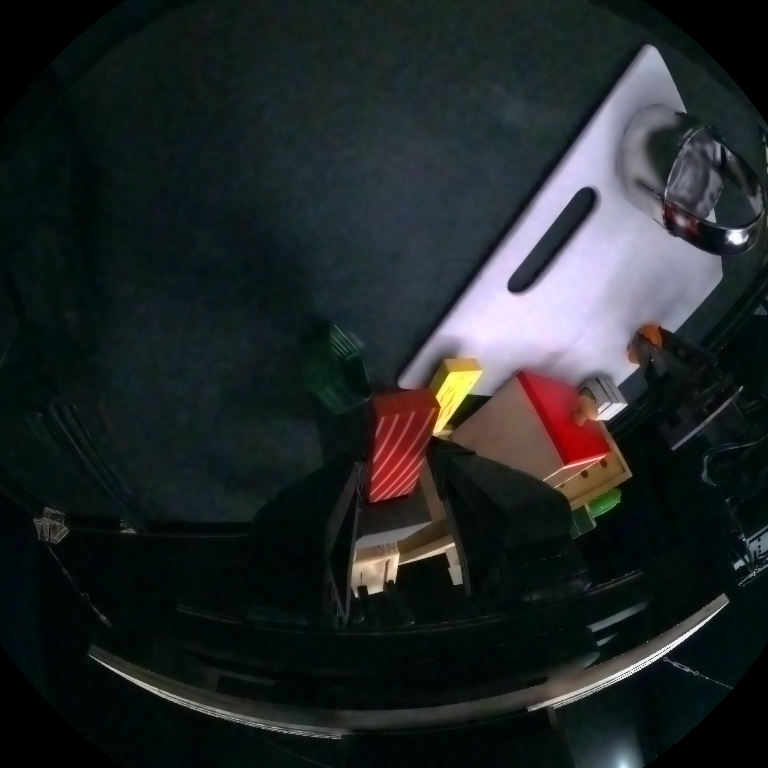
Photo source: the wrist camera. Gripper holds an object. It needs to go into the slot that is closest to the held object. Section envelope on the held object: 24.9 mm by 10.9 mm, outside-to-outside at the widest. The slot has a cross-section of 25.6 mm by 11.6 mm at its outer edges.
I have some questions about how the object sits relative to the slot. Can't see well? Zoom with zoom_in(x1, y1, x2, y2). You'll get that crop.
zoom_in(300, 350, 520, 570)
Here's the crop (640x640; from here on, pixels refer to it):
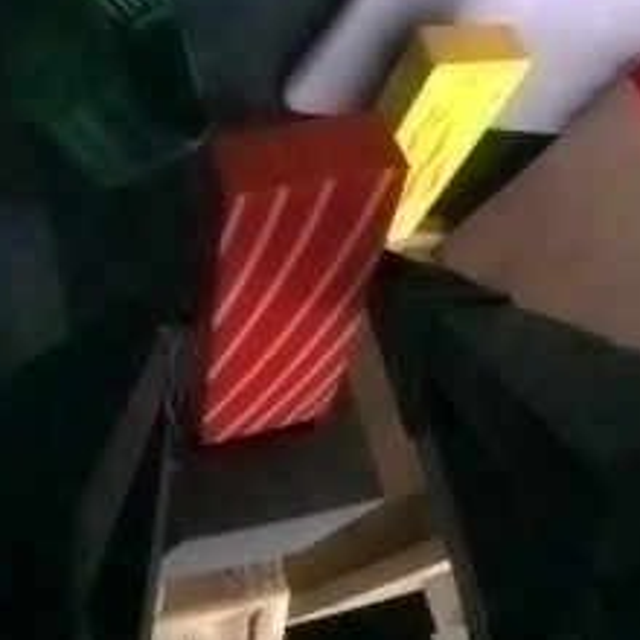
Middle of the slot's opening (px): (248, 413)
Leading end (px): (257, 406)
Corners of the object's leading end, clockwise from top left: (186, 396), (310, 368), (328, 416), (201, 446)
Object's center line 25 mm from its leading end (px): (270, 344)
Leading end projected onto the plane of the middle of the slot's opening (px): (250, 413)
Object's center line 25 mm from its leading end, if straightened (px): (305, 354)
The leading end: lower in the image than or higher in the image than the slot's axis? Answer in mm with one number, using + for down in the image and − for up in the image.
0
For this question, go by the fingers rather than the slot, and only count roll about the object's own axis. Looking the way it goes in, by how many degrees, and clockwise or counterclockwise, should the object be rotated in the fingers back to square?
It should be rotated 14° clockwise back to square.
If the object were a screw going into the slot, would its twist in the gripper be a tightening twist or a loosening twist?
It would be a loosening twist of 14 degrees.
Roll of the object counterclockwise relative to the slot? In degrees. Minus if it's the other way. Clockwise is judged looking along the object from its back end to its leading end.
0
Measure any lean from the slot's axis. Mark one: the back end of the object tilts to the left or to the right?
left
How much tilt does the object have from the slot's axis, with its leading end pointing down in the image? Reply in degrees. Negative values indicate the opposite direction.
3
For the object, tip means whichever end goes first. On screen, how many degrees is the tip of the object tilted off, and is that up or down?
3°, down
